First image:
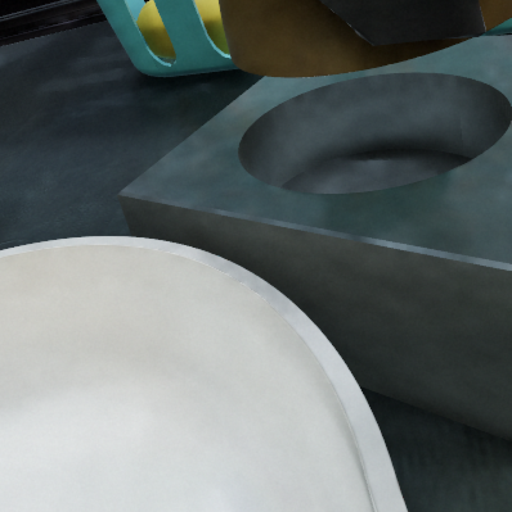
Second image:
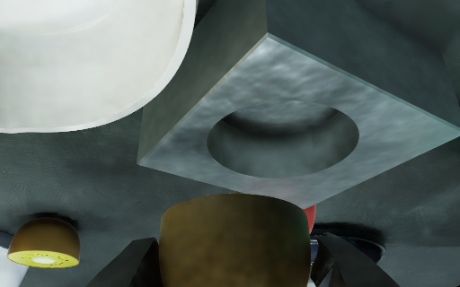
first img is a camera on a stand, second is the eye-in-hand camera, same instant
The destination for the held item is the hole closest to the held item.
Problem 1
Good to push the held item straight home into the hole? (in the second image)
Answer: Not yet. Shift the held item 17 mm to the right. Then slide it straight in.
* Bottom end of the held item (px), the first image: (370, 23)
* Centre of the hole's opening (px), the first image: (364, 125)
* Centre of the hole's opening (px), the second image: (280, 145)
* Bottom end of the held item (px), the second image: (233, 221)
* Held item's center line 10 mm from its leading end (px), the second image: (233, 252)
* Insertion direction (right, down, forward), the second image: [0.00, -0.86, 0.51]
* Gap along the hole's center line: 27 mm
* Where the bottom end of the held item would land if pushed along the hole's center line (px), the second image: (232, 148)
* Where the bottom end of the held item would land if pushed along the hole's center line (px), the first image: (392, 161)

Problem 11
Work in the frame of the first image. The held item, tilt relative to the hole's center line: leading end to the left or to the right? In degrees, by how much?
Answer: 1° right
